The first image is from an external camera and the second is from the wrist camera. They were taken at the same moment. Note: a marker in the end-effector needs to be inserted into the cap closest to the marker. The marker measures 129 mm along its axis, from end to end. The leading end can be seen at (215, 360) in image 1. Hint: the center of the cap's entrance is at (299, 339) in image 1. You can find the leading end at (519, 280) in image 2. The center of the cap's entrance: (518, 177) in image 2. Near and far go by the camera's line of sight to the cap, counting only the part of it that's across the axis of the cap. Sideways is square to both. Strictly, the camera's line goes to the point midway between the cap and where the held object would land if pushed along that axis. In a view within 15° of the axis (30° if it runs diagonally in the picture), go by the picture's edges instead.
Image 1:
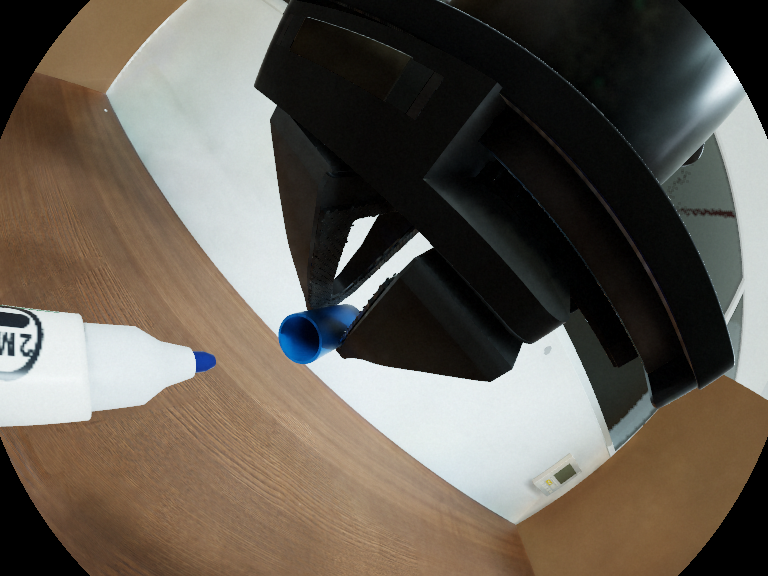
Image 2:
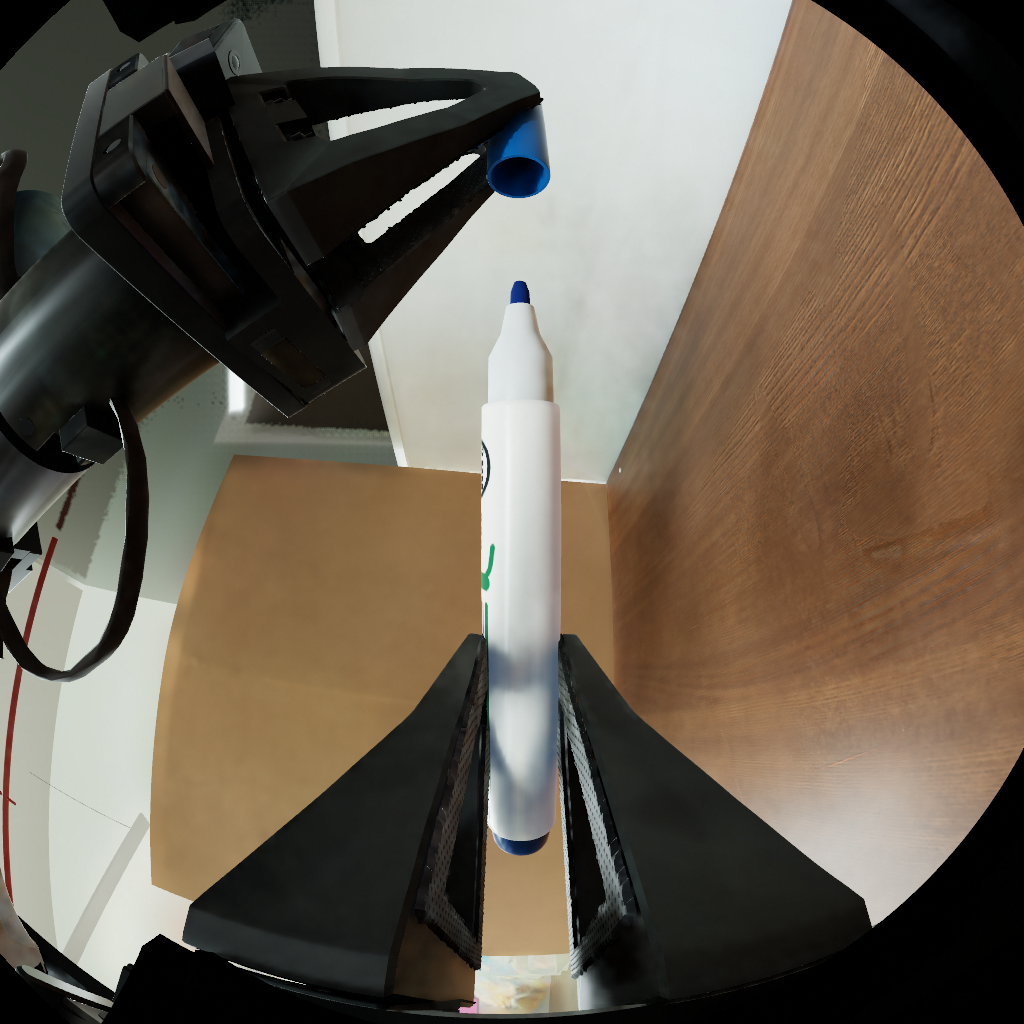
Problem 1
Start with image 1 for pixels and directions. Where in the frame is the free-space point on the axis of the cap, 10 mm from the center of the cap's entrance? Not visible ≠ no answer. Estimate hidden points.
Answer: (279, 346)

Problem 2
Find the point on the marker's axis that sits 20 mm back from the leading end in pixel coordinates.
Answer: (122, 365)

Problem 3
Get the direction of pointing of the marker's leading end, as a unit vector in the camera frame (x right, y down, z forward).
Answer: [0.36, 0.11, 0.93]

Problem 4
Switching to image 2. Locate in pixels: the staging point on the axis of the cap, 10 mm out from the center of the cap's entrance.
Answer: (519, 203)

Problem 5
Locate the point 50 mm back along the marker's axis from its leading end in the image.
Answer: (521, 520)

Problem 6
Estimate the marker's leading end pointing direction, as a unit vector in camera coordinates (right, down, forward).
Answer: [0.00, -1.00, -0.05]

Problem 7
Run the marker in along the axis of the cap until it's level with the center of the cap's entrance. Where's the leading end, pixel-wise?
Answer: (517, 182)

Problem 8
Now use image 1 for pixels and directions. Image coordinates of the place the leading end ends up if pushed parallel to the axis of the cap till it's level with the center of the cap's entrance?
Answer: (296, 334)

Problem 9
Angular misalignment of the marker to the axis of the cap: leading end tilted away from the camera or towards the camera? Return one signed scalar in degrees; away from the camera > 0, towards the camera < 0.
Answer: -3.6

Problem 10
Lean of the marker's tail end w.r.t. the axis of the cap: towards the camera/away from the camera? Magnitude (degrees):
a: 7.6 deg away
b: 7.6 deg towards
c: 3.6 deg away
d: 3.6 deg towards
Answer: c

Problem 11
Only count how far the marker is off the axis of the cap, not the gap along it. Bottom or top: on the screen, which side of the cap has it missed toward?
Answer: top

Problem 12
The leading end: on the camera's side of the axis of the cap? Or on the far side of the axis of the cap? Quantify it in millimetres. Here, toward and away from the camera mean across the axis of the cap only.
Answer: far side, 0.3 mm

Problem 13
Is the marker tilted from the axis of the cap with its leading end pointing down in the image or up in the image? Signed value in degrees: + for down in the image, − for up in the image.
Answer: 9.9

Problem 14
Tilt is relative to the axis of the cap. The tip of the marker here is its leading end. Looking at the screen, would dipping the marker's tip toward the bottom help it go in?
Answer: No
